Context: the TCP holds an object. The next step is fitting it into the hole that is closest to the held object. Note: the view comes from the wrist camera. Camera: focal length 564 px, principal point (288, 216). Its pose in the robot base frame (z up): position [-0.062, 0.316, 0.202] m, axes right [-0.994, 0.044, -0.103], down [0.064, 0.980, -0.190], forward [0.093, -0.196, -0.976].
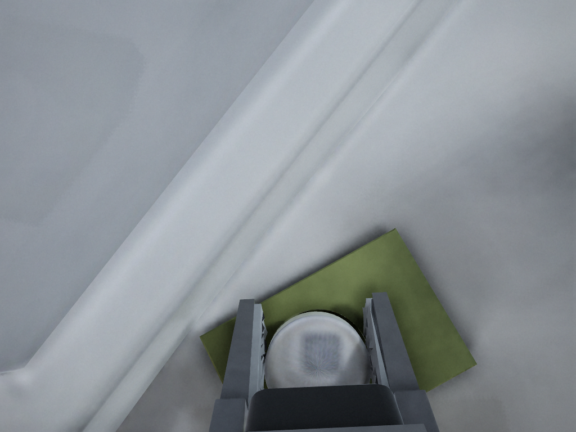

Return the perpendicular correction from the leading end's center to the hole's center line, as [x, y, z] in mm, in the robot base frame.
[-0.1, 0.3, 0.0]

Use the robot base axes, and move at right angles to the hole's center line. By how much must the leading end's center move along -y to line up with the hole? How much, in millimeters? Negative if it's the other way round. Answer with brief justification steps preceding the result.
Move right ≈ 0.2 mm, along [-1.00, 0.04, 0.00]
Move toward the bottom of the picture ≈ 0.3 mm, along [0.04, 1.00, 0.00]
y: 0.2 × 0.04 + 0.3 × 1.0 = 0.3 mm
Answer: -0.3

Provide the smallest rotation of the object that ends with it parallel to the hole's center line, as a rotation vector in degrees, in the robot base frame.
[5, 4, 0]

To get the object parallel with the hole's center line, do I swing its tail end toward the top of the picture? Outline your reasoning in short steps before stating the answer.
Leading end at (316, 362)
10 mm back along its center line: (317, 367)
If it were straight, that would be at (314, 364)
The difference has a component of 3.0 px toward the bottom of the picture
At about 3.6 px/mm, that's 3.0 / 3.6 = 0.8 mm
Its tail end leans asin(0.8 / 10) = 5° that way, so its leading end points toward the top of the picture
Answer: yes

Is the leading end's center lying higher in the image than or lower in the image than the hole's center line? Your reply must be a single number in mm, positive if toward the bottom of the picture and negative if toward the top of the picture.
-0.3

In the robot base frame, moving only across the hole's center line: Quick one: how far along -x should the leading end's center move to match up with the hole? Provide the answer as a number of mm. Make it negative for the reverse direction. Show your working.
Move right ≈ 0.2 mm, along [-1.00, 0.04, 0.00]
Move toward the bottom of the picture ≈ 0.3 mm, along [0.04, 1.00, 0.00]
x: 0.2 × -1.0 + 0.3 × 0.04 = -0.2 mm
Answer: 0.2

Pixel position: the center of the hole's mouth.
(318, 361)

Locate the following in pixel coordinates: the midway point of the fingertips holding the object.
(314, 317)

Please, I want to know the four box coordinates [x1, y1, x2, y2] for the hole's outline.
[267, 309, 370, 415]

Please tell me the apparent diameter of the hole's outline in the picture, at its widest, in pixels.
107 px

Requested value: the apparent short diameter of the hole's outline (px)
103 px

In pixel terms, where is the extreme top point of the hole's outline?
(317, 308)

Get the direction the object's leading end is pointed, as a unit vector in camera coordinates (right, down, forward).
[0.03, 0.11, 0.99]

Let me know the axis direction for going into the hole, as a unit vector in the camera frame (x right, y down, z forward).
[0.10, 0.19, 0.98]

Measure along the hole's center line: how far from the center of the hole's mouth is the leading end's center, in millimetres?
Hard to tell from nearly end-on: probably 3 to 22 mm. A look from the side would help.

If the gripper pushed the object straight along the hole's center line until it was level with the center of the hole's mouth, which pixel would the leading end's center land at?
(317, 360)

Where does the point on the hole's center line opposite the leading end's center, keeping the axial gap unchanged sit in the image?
(317, 362)
